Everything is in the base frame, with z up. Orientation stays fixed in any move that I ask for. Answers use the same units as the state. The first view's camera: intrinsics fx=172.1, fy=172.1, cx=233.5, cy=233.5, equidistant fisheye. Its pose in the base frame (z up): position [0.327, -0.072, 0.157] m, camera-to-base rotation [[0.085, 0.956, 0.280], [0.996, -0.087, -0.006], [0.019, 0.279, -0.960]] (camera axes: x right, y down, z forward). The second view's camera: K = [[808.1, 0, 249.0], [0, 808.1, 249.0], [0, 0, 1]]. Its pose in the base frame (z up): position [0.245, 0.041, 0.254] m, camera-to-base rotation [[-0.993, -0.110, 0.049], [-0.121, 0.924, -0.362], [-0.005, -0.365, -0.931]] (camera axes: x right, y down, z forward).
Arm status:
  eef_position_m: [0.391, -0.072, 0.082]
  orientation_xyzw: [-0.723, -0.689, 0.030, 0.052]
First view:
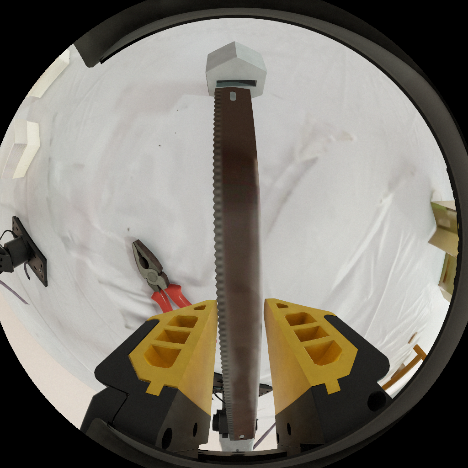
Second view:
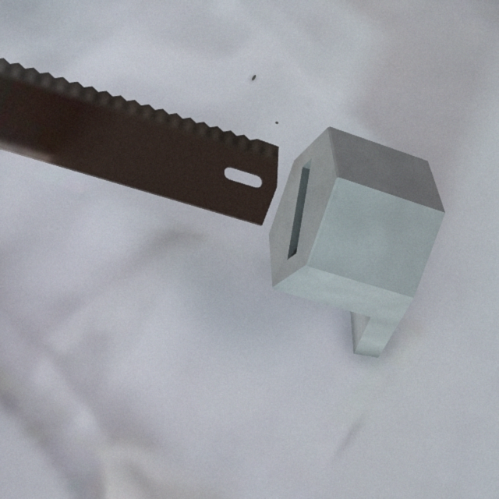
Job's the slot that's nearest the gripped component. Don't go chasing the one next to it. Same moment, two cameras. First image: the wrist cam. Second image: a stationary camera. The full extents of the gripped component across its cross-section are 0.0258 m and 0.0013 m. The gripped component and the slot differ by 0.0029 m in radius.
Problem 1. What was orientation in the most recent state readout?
[-0.723, -0.689, 0.030, 0.052]
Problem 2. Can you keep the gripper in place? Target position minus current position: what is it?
[0.000, 0.000, 0.000]
